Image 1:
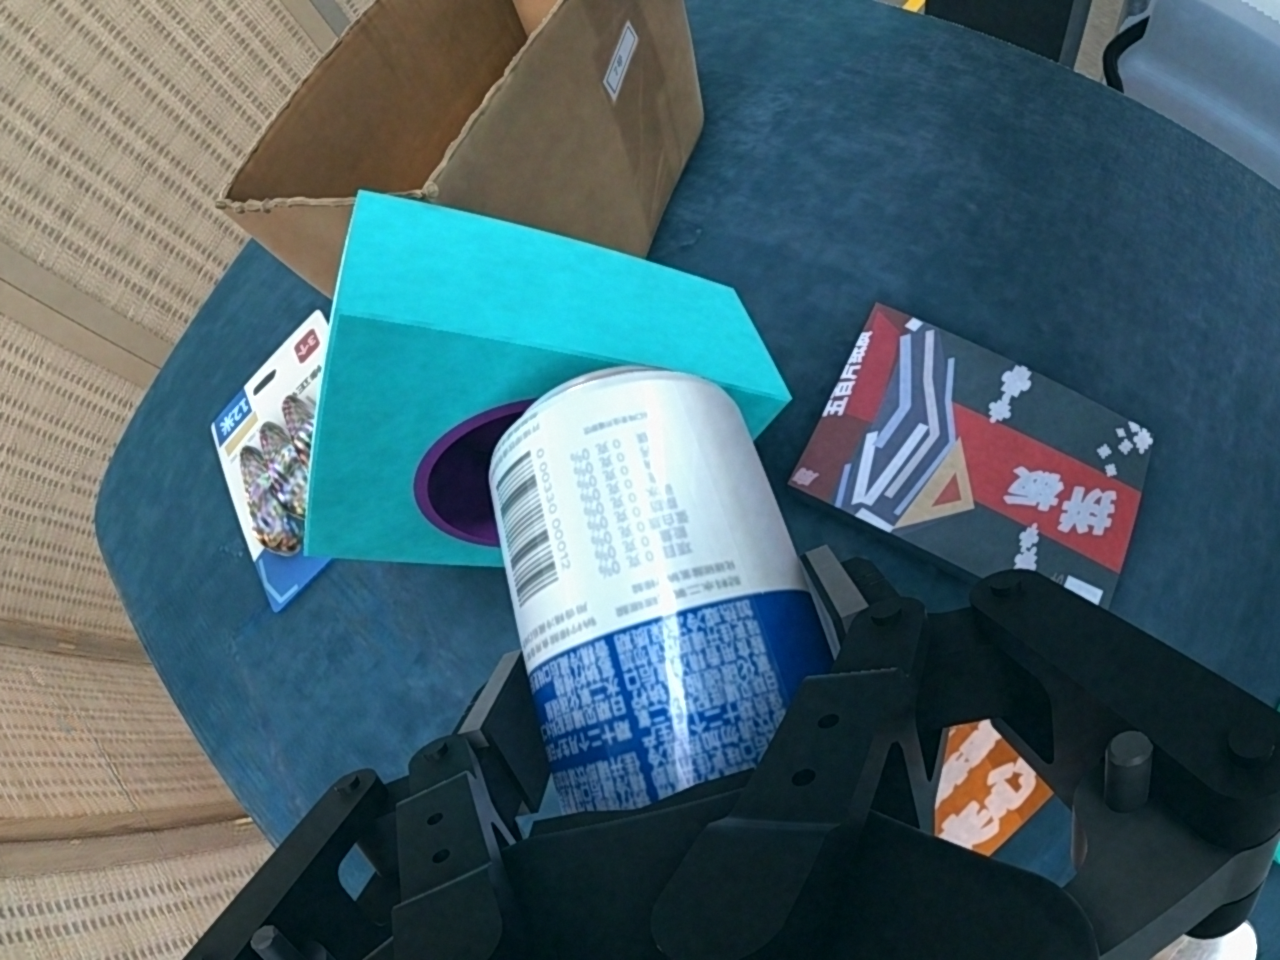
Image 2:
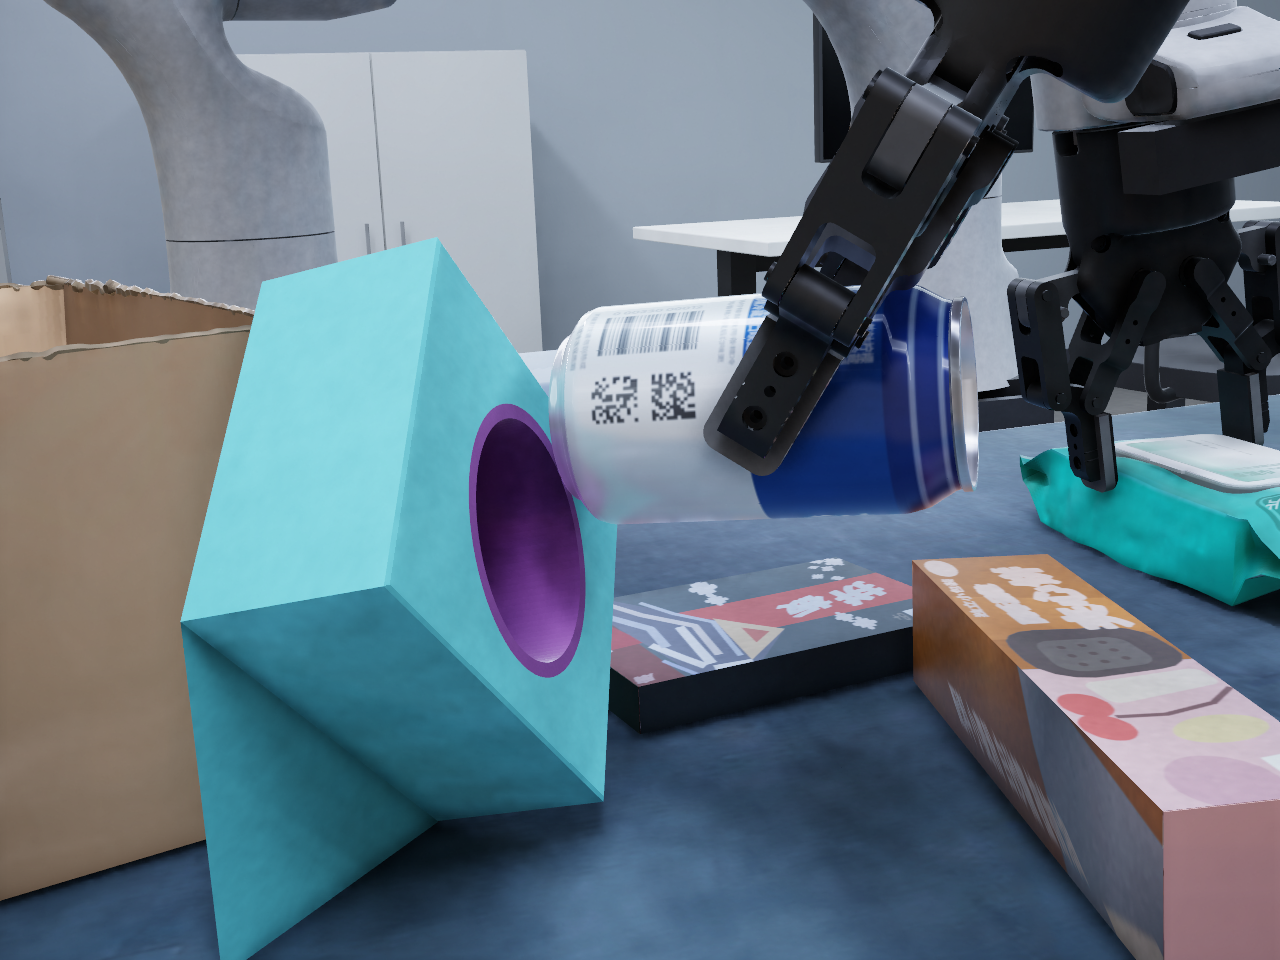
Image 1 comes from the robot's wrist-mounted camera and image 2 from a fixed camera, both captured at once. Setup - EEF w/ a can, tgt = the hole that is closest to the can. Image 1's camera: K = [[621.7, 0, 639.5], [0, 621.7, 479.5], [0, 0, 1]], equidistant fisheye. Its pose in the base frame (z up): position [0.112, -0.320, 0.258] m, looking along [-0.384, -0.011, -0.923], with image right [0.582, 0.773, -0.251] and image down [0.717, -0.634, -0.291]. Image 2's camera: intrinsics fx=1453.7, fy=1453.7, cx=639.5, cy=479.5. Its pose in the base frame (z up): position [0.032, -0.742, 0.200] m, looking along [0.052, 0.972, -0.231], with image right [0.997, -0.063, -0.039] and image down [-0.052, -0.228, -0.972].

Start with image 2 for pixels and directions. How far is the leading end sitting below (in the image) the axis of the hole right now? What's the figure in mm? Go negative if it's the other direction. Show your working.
Leading end at (577, 417), hole at (531, 539)
Gap along the axis ≈ 10.8 mm
Pushed straight in, it lands at (543, 424)
Its miss has a component of 110.3 px up in the image
Scale that way ≈ 3.45 px/mm
Offset = 110.3 / 3.45 = 32.0 mm
So: -32.0
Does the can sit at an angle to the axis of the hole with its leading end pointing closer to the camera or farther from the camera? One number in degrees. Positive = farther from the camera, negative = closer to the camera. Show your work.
If it were straight, the can would be seen about 70° from end-on
It's seen about 70° from end-on
Its back end leans 70 - 70 = 0°
So: 0
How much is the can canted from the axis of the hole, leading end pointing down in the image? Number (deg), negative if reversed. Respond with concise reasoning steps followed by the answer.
Leading end at (577, 417)
50 mm back along its center line: (741, 407)
If it were straight, that would be at (738, 384)
The difference has a component of 23.5 px down in the image
At about 3.51 px/mm, that's 23.5 / 3.51 = 6.7 mm
Its back end leans asin(6.7 / 50) = 8° that way, so its leading end points up in the image
So: -8
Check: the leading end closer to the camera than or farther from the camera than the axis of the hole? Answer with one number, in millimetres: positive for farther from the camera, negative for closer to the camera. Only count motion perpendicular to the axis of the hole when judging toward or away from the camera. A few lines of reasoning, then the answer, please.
Image 2: leading end at (577, 417), hole at (531, 539)
Image 1: leading end at (608, 424), hole at (540, 484)
Let g be the gap along the axis, d the offset away from image 2's camera, and s the offset downward in image 2
s ≈ -31.9 mm
In image 2 it looks 19.4 mm out along the axis: 0.92 g + 0.39 d + 0.02 s = 19.4
In image 1 it looks 19.6 mm across the axis (right is positive): 0.98 d + 0.18 s = 19.6
Solving: g = 10.8 mm, d = 25.9 mm
So: 25.9
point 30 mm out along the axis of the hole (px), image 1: (556, 570)
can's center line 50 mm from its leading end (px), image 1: (662, 612)
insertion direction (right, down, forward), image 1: [-0.24, -0.81, 0.54]
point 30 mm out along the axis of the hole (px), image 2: (631, 521)
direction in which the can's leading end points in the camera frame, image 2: [-0.95, 0.04, 0.30]
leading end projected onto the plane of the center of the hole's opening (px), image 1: (599, 393)
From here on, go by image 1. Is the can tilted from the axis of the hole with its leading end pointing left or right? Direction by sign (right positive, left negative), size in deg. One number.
-1
